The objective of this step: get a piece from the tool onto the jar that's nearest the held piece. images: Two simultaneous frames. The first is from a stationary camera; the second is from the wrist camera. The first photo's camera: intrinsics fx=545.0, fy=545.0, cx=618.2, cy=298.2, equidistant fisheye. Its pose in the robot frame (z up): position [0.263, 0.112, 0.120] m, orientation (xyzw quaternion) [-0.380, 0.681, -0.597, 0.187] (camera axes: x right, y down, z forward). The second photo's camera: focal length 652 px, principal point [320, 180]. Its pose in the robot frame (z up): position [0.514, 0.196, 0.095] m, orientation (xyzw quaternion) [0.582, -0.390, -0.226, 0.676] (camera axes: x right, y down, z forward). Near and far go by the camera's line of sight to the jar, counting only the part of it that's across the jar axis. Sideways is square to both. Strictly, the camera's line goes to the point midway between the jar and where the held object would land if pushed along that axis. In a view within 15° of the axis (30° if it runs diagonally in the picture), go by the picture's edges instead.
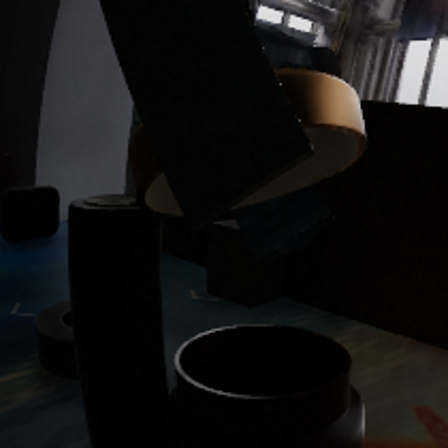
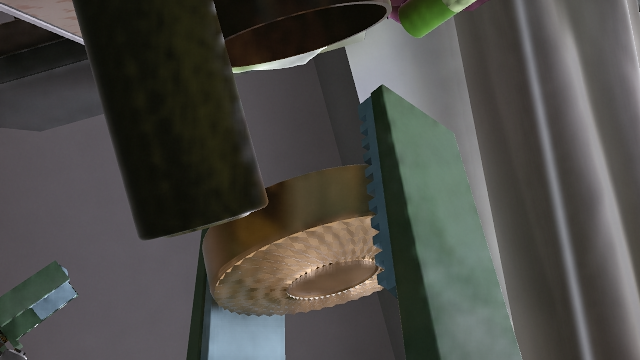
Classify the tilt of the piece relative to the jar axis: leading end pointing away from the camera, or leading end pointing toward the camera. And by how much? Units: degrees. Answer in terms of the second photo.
28° away
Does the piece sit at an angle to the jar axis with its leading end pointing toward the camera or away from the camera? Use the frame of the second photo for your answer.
Away
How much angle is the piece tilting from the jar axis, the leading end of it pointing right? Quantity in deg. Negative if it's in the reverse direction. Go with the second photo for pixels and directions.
-1
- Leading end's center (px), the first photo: [252, 176]
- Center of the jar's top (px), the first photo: [262, 356]
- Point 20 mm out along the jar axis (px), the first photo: [263, 277]
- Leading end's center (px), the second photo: [318, 225]
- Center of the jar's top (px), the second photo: [295, 37]
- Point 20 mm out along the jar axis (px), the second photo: [318, 120]
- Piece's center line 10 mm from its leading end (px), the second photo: [329, 264]
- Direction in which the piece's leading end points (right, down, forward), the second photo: [-0.25, -0.86, 0.45]
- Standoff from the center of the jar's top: 44 mm
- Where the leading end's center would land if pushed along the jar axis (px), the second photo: [269, 45]
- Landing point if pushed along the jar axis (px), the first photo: [245, 363]
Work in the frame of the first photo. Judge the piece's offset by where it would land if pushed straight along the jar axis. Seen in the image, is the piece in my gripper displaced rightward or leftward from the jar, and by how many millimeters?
Leftward, 5 mm
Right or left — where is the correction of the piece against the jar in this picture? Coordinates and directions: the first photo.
Right
